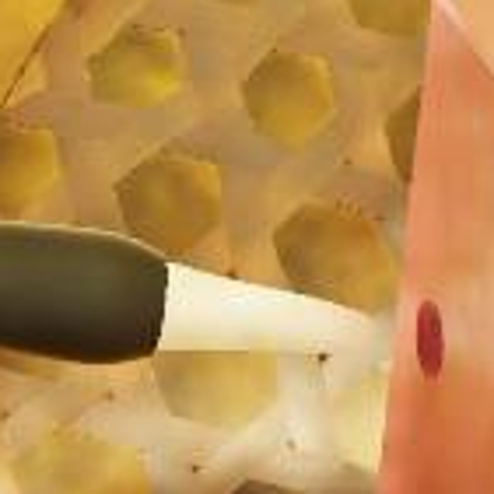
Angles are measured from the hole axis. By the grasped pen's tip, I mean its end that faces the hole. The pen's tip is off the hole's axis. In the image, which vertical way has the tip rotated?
Down
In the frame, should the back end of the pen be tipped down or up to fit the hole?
down
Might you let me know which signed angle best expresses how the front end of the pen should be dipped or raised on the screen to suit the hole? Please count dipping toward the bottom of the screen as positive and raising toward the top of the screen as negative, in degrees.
-10.8°
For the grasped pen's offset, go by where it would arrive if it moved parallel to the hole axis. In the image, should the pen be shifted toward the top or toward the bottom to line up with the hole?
Toward the bottom
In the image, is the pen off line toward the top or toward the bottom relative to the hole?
Toward the top
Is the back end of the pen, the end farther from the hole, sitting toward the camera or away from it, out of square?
Away from it
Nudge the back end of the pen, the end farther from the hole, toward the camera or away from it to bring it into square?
Toward the camera
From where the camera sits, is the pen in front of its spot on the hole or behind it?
behind
